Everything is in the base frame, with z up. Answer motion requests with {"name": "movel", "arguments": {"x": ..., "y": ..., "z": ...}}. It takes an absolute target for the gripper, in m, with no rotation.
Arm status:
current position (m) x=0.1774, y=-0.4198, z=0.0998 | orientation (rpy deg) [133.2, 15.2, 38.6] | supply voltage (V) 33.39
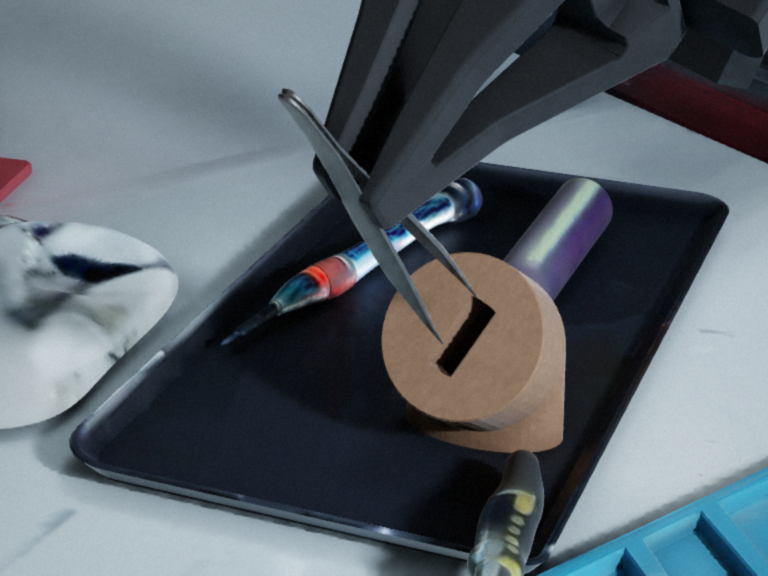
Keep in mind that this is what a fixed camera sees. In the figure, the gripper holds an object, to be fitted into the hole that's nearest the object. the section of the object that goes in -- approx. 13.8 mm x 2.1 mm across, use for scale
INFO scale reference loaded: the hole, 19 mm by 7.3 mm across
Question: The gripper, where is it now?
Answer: x=0.1774, y=-0.4198, z=0.0998

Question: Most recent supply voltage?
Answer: 33.39 V
